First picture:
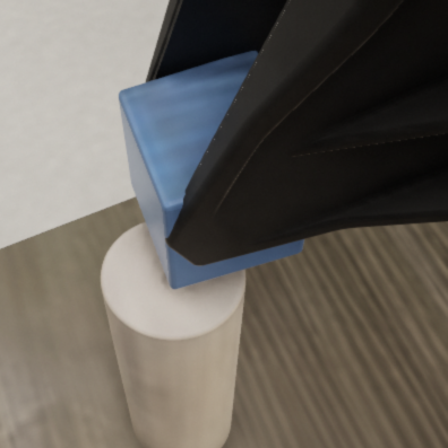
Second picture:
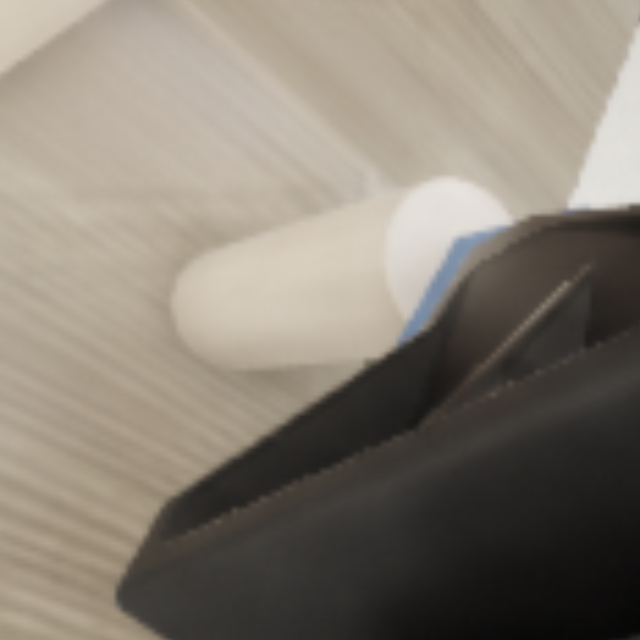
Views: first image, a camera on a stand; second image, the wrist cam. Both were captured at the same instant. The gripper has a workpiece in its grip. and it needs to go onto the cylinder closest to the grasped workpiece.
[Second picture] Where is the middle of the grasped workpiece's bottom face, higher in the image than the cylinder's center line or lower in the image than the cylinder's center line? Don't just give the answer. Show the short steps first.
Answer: Leading end at (480, 354), cylinder at (463, 264)
Gap along the axis ≈ 2.6 mm
Pushed straight on, it lands at (470, 355)
Its miss has a component of 90.8 px down in the image
Scale that way ≈ 5.98 px/mm
Offset = 90.8 / 5.98 = 15.2 mm
So: Lower
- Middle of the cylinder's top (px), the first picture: (171, 274)
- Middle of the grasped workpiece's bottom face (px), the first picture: (212, 215)
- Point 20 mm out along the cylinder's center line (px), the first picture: (167, 221)
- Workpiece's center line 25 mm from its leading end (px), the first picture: (211, 138)
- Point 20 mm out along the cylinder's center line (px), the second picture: (547, 248)
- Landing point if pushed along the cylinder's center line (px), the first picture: (211, 222)

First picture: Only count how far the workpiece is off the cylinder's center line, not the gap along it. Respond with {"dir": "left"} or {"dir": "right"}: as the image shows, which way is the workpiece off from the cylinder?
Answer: {"dir": "right"}

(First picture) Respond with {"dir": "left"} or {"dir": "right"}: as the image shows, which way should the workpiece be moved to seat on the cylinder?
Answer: {"dir": "left"}
